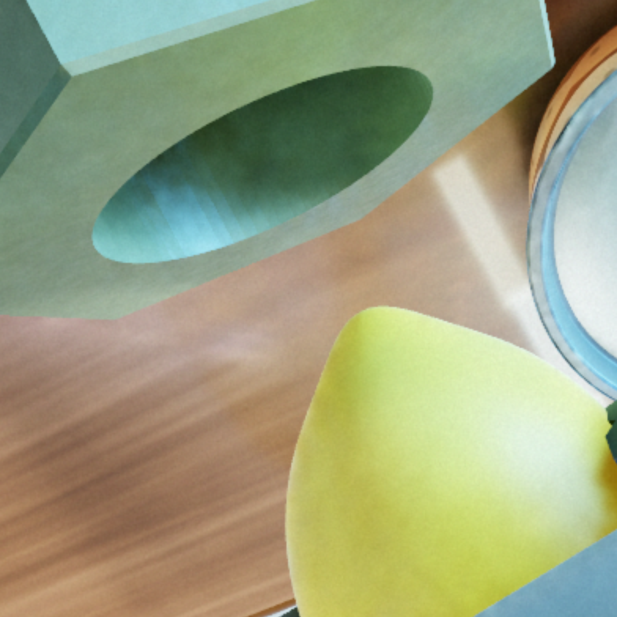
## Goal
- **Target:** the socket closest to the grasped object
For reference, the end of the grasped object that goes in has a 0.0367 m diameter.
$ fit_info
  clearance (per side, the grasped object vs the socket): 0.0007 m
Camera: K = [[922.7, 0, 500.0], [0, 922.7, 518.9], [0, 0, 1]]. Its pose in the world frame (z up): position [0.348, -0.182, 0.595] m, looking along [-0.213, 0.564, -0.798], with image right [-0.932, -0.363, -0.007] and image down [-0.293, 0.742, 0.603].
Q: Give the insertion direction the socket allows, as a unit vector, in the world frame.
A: [0.71, -0.56, -0.43]
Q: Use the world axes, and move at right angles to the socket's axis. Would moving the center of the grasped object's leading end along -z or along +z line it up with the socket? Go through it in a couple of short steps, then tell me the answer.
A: Move right ≈ -2.0 mm, along [-0.70, -0.64, -0.31]
Move to the far side ≈ 0.0 mm, along [-0.10, 0.53, -0.84]
z: -2.0 × -0.31 + 0.0 × -0.84 = 0.6 mm
So: +z
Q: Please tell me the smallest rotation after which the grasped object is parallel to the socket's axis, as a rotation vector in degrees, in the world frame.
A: [-1, -2, 0]
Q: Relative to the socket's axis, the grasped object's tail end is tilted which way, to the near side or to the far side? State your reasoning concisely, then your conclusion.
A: If it were straight, the grasped object would be seen about 82° from end-on
It's seen about 80° from end-on
Its tail end leans 82 - 80 = 2° to the near side, so its leading end points to the far side
So: Near side
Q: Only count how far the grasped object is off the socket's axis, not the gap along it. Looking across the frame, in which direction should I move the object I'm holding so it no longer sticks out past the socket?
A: To the left.
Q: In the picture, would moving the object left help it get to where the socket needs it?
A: Yes
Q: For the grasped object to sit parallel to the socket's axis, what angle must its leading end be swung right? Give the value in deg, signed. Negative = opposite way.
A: -1
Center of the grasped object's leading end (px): [362, 311]
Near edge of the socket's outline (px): [234, 110]
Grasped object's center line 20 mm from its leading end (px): [445, 481]
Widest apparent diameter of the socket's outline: 374 px
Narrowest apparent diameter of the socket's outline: 123 px
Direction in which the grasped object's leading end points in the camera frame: [-0.44, -0.89, -0.08]
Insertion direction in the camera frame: [-0.45, -0.88, -0.12]
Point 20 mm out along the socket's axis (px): [360, 349]
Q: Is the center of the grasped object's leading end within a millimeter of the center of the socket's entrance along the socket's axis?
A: No
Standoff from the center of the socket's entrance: 16.6 mm
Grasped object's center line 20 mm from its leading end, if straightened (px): [448, 479]
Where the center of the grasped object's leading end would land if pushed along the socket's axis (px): [287, 165]
